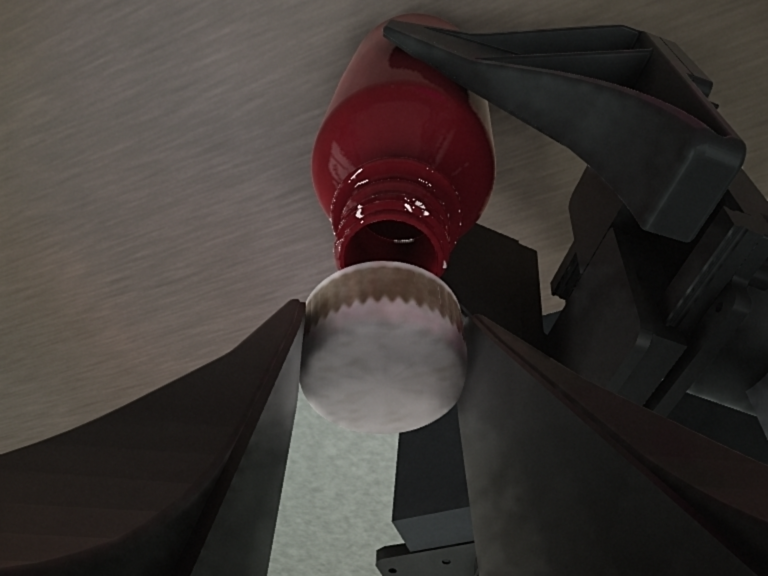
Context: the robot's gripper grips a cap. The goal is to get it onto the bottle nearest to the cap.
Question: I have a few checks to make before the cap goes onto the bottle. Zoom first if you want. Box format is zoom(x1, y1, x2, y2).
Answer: zoom(230, 150, 530, 450)
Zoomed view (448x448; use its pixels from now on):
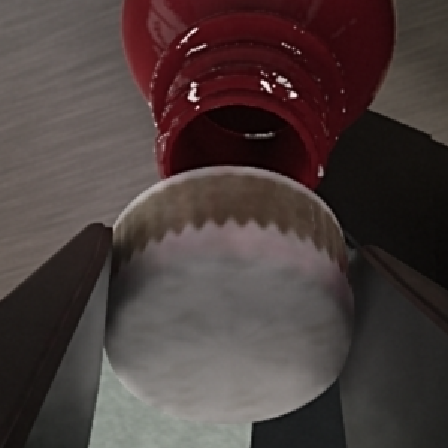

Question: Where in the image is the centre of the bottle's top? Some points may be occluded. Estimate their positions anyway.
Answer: (239, 166)

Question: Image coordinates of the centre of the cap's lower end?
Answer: (226, 260)

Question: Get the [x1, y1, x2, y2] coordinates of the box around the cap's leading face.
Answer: [106, 164, 345, 342]

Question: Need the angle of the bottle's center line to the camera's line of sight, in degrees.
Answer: 32°

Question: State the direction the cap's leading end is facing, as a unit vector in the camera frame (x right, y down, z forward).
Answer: [-0.03, -0.63, 0.78]

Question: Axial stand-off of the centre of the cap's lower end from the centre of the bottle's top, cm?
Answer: 2.90 cm

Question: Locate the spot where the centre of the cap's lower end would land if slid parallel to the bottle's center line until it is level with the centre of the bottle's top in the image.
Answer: (242, 143)

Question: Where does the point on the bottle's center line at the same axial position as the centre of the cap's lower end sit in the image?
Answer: (223, 285)

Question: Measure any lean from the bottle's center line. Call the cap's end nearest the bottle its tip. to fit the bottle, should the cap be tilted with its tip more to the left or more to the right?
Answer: right

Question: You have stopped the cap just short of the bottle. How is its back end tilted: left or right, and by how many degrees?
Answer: Right, 7°

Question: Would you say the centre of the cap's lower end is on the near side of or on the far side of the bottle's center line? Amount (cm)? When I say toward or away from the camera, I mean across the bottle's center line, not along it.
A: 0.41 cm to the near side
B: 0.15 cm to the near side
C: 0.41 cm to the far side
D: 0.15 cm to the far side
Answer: A

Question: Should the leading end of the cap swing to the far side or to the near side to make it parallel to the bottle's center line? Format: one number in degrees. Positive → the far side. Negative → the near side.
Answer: 4

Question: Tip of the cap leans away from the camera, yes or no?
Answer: No
